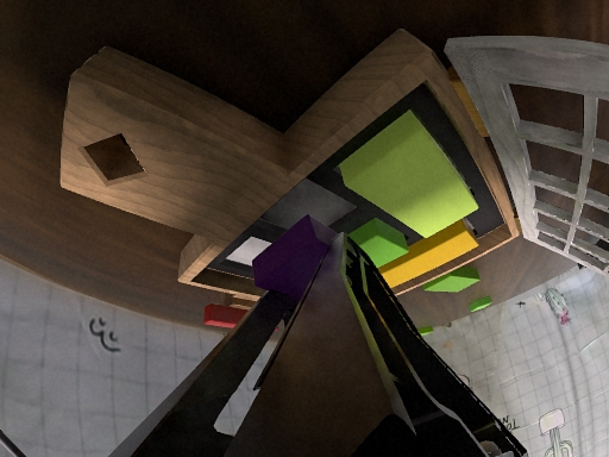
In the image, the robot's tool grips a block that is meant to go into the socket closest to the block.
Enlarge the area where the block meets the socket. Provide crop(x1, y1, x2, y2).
crop(200, 120, 410, 330)
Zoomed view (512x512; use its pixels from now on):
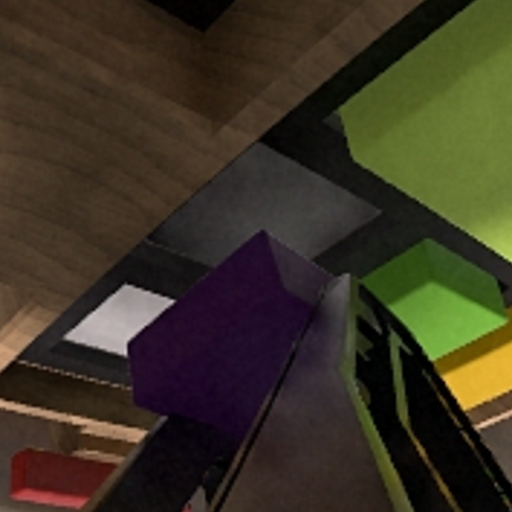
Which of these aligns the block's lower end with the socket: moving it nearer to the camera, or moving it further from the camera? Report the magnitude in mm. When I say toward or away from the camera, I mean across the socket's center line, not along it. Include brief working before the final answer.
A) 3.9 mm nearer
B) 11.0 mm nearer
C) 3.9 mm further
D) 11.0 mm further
Leading end at [255, 323], socket at [265, 237]
Gap along the axis ≈ 12.0 mm
Pushed straight in, it lands at [247, 254]
Its miss has a component of 14.6 px further from the camera
Scale that way ≈ 3.72 px/mm
Offset = 14.6 / 3.72 = 3.9 mm
=> A
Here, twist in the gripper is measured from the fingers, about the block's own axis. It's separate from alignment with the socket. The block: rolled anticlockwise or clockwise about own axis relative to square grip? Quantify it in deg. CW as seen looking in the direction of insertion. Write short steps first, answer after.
Across its leading end, its midline runs from [192, 371] to [326, 268]
Square in the fingers, that would run from [192, 371] to [326, 268]
So it's rolled about 0°
=> 0 degrees
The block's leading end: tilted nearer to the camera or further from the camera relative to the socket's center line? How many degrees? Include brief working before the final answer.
Leading end at [255, 323]
10 mm back along its center line: [270, 379]
If it were straight, that would be at [263, 386]
The difference has a component of 4.9 px nearer to the camera
At about 2.78 px/mm, that's 4.9 / 2.78 = 1.8 mm
Its tail end leans asin(1.8 / 10) = 10° that way, so its leading end points further from the camera
=> 10 degrees further
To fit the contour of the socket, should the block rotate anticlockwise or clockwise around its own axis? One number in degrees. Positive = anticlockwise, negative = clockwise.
+7
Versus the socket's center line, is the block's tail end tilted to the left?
no
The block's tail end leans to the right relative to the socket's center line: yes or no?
yes
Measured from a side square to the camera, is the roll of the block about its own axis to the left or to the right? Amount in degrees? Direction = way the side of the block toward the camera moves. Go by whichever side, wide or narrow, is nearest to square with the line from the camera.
33 degrees left
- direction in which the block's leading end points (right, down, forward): [-0.21, -0.71, 0.68]
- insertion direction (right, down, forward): [-0.10, -0.83, 0.54]
